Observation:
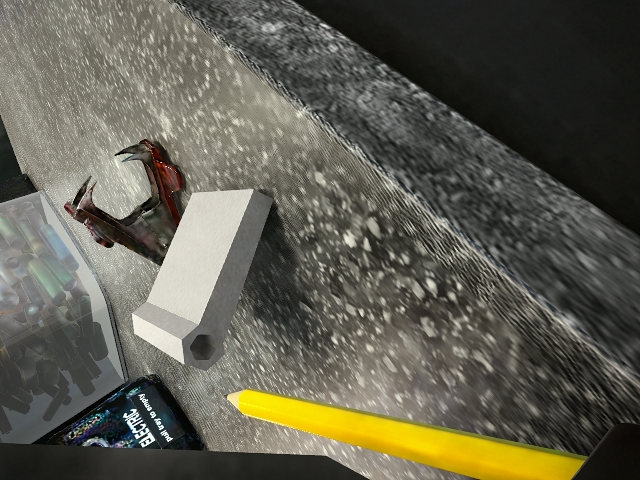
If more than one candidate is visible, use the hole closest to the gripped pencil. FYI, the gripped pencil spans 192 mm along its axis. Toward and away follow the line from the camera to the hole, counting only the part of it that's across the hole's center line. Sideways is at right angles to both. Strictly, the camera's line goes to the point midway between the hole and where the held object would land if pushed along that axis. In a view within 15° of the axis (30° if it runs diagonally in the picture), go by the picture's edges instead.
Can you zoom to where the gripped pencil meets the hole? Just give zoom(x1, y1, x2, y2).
zoom(150, 300, 300, 450)
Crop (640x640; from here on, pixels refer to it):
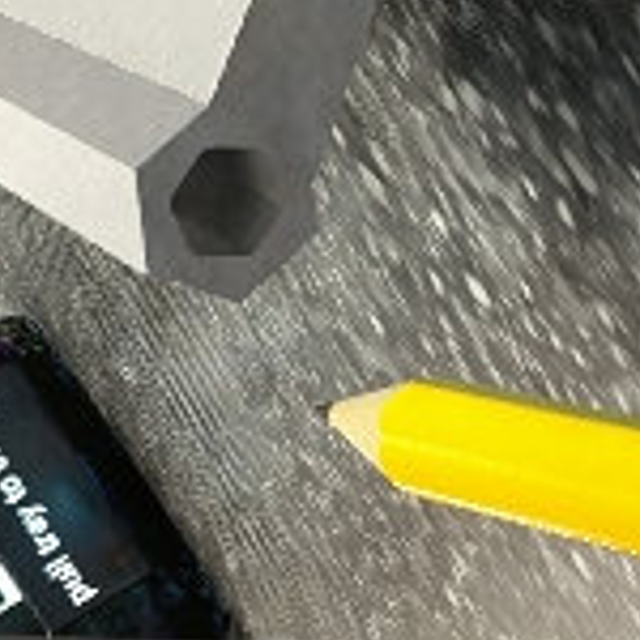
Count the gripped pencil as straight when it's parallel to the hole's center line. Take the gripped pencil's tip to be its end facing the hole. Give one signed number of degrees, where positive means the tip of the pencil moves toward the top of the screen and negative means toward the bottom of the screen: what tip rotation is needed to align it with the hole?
9
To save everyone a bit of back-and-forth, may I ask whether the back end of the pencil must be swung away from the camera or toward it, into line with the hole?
Toward
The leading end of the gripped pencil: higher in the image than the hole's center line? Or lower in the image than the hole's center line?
lower
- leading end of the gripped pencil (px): [316, 408]
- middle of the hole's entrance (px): [228, 201]
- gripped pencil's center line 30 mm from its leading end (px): [576, 470]
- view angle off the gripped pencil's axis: 30°
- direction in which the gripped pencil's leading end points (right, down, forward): [-0.61, 0.07, 0.79]
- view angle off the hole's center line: 23°
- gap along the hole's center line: 25 mm
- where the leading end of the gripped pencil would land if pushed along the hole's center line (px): [186, 324]
